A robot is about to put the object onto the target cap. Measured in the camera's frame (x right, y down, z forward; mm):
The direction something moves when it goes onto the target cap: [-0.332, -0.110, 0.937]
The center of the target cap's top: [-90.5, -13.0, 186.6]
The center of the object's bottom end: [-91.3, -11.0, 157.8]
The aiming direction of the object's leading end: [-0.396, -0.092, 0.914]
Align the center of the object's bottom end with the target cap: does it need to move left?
No
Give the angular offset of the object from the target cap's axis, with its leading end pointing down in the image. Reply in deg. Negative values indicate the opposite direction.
0.9
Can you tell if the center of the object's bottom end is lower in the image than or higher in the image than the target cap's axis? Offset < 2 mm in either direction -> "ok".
ok
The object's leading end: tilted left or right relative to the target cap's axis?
Left
